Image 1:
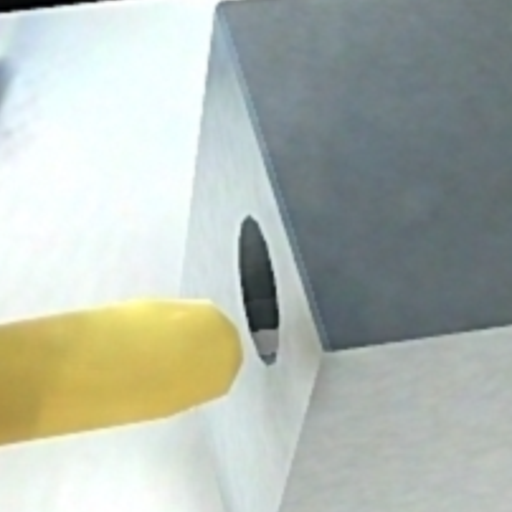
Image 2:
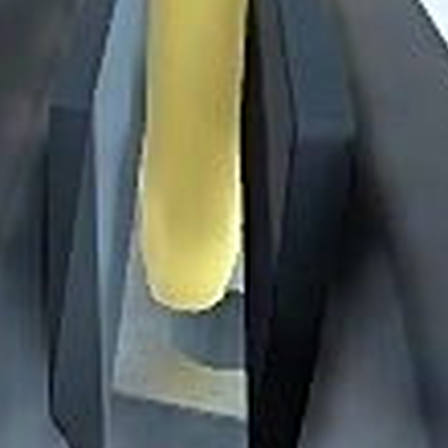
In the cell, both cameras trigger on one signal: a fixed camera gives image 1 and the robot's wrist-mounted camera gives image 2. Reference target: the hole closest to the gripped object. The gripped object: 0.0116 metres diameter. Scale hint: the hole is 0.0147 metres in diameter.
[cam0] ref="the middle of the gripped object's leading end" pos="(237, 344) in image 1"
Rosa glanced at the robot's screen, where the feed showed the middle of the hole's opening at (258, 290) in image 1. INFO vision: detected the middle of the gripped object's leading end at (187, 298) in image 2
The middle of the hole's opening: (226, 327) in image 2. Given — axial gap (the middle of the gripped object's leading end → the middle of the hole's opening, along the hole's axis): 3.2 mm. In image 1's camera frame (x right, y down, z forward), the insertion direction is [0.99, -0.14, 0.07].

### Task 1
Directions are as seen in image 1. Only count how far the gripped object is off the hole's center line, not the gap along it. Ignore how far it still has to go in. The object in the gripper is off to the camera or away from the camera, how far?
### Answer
To the camera, 2.4 mm.
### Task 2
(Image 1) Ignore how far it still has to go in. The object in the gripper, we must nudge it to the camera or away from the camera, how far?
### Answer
Away from the camera, 2.4 mm.
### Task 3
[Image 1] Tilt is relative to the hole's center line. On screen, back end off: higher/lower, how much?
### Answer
Lower, 1.6°
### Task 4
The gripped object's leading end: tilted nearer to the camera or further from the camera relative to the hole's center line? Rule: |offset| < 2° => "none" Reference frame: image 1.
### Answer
none
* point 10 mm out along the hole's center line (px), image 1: (155, 305)
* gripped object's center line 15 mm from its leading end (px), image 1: (80, 371)
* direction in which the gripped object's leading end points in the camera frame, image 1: [0.98, -0.17, 0.06]
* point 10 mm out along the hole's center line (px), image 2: (232, 268)
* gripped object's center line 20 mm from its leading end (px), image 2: (193, 163)
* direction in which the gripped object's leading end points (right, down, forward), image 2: [-0.01, 0.92, 0.40]
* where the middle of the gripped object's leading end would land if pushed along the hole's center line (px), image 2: (185, 317)
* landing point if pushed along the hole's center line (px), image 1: (271, 339)
